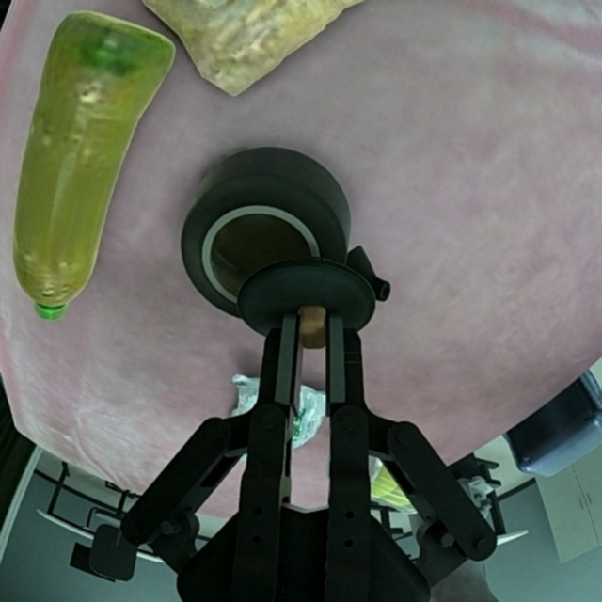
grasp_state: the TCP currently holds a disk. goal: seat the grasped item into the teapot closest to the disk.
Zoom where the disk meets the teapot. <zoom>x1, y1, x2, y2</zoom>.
<zoom>120, 150, 410, 440</zoom>
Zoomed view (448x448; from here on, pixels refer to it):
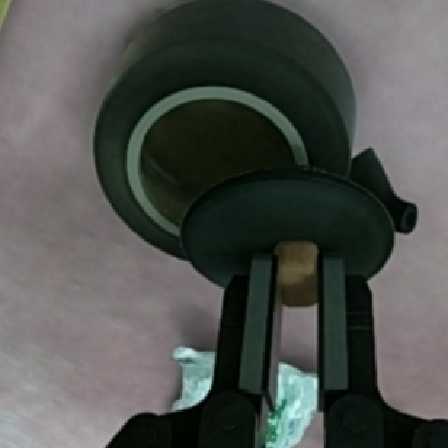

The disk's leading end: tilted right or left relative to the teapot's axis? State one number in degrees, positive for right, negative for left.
-2

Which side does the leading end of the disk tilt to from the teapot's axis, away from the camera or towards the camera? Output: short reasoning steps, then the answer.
If it were straight, the disk would be seen about 34° from end-on
It's seen about 50° from end-on
Its tail end leans 50 - 34 = 16° away from the camera, so its leading end points towards the camera
=> towards

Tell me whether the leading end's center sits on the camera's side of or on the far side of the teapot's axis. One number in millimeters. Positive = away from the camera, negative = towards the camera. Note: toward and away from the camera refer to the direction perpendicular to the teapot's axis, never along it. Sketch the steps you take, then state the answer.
Leading end at [287, 213], teapot at [215, 174]
Gap along the axis ≈ 12.7 mm
Pushed straight in, it lands at [287, 191]
Its miss has a component of 7.6 px away from the camera
Scale that way ≈ 2.73 px/mm
Offset = 7.6 / 2.73 = 2.8 mm
=> 2.8

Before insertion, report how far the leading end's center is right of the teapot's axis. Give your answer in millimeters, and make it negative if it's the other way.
23.2

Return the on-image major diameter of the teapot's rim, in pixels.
160

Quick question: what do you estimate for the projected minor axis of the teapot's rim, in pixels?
138

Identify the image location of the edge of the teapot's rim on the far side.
[210, 238]

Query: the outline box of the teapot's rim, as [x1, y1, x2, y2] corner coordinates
[137, 99, 296, 238]

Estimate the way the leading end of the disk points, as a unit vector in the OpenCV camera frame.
[0.02, -0.80, 0.61]

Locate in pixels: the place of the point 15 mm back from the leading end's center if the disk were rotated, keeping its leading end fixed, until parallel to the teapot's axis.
[287, 244]

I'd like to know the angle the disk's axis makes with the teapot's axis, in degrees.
16
